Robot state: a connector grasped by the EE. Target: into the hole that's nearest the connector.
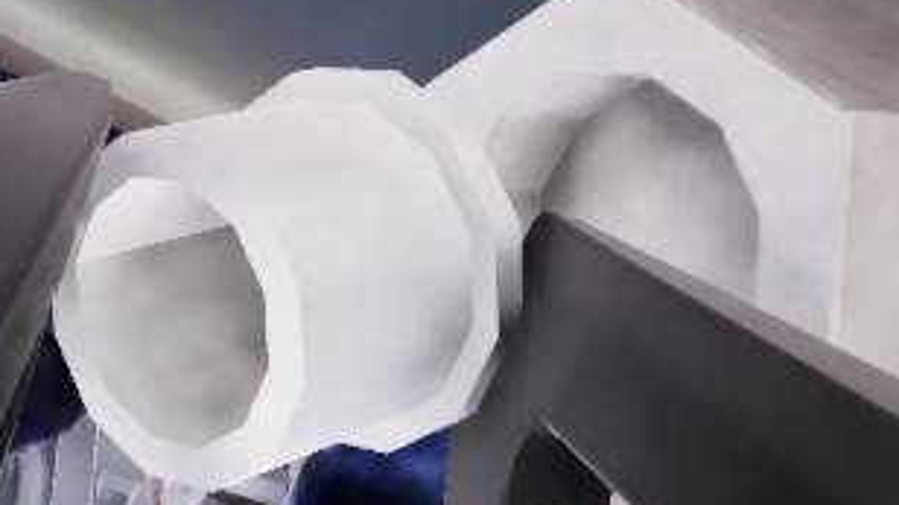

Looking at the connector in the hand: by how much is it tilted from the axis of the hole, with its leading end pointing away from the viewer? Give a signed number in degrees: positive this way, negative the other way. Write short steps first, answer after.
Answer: Leading end at [365, 255]
10 mm back along its center line: [255, 287]
If it were straight, that would be at [251, 258]
The difference has a component of 1.8 px toward the viewer
At about 12.14 px/mm, that's 1.8 / 12.14 = 0.1 mm
Its tail end leans asin(0.1 / 10) = 1° that way, so its leading end points away from the viewer
So: 1

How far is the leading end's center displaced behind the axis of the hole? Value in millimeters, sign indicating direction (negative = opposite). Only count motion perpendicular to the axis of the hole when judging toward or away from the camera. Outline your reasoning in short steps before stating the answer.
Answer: Leading end at [365, 255], hole at [594, 249]
Gap along the axis ≈ 20.0 mm
Pushed straight in, it lands at [556, 249]
Its miss has a component of 38.1 px away from the viewer
Scale that way ≈ 12.23 px/mm
Offset = 38.1 / 12.23 = 3.1 mm
So: 3.1
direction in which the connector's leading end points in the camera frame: [0.72, -0.17, 0.67]
